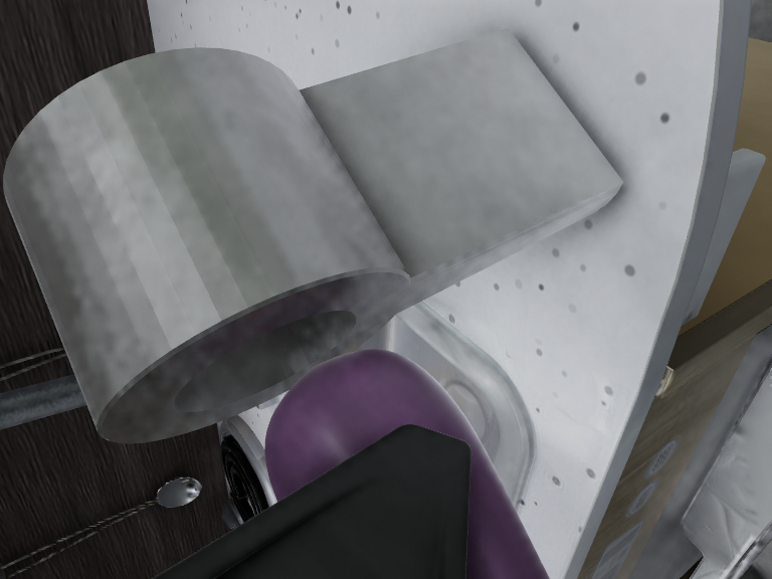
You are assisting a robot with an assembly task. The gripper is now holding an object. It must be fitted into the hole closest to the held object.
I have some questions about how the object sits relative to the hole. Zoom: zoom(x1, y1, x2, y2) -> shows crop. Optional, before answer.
zoom(150, 150, 530, 530)
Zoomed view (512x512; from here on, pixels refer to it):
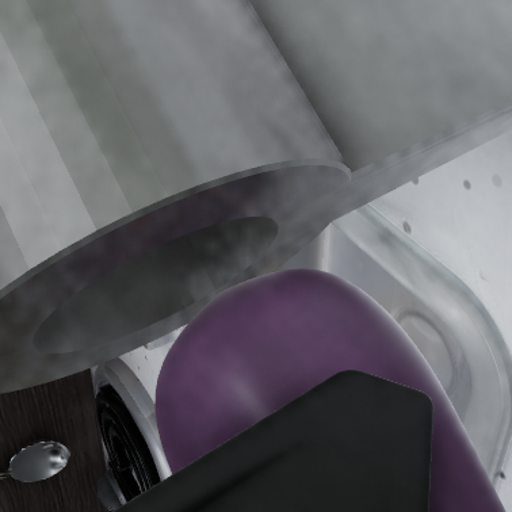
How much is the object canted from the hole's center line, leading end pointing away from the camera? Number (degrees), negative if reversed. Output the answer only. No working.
-2
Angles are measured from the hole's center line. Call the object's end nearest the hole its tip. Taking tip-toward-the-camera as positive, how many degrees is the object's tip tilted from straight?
2 degrees
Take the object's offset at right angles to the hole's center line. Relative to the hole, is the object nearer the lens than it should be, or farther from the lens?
Nearer
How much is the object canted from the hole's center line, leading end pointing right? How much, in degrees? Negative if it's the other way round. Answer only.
-5
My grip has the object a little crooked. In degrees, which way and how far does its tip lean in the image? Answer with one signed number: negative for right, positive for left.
5°
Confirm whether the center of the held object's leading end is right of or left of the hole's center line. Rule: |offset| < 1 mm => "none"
Right
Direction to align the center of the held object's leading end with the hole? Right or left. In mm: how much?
Left, 7.5 mm
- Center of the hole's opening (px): (162, 287)
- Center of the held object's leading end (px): (221, 291)
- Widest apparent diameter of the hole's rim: 272 px
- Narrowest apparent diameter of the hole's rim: 68 px
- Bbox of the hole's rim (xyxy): [32, 217, 278, 353]
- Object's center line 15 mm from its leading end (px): (276, 378)
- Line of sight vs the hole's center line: 75°
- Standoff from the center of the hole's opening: 5.4 mm
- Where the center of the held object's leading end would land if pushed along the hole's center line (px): (205, 259)
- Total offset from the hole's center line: 8.0 mm
